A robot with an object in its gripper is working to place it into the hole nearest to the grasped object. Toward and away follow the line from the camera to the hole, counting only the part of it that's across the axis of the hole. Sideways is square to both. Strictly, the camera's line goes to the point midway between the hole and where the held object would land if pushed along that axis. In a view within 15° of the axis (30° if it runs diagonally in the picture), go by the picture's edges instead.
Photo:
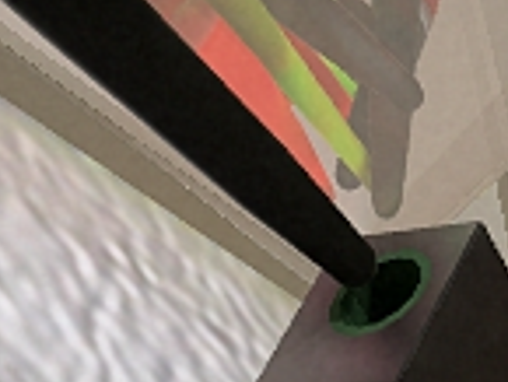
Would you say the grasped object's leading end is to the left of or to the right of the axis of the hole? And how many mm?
0 mm
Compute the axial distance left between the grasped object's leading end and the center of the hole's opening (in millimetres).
1 mm
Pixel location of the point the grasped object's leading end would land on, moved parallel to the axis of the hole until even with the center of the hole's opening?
(371, 281)
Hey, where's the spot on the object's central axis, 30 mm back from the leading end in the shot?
(145, 66)
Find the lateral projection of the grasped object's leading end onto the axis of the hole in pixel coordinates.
(376, 286)
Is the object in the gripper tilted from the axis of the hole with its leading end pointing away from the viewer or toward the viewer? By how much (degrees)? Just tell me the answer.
toward, 9 degrees
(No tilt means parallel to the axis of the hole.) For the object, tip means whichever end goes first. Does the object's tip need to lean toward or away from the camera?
It needs to lean away from the camera.
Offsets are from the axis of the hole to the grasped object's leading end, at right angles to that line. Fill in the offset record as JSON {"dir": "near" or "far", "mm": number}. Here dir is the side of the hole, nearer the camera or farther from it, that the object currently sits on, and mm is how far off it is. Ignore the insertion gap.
{"dir": "far", "mm": 3}
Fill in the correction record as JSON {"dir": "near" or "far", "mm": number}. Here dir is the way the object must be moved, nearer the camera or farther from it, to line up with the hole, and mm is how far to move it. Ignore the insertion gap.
{"dir": "near", "mm": 3}
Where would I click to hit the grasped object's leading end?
(367, 276)
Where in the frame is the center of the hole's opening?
(379, 292)
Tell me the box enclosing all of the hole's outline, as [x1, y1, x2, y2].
[338, 257, 421, 328]
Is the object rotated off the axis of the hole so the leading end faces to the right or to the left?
right
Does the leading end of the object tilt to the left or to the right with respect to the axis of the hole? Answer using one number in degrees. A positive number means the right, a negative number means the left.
13
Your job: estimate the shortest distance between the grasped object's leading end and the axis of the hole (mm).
3 mm
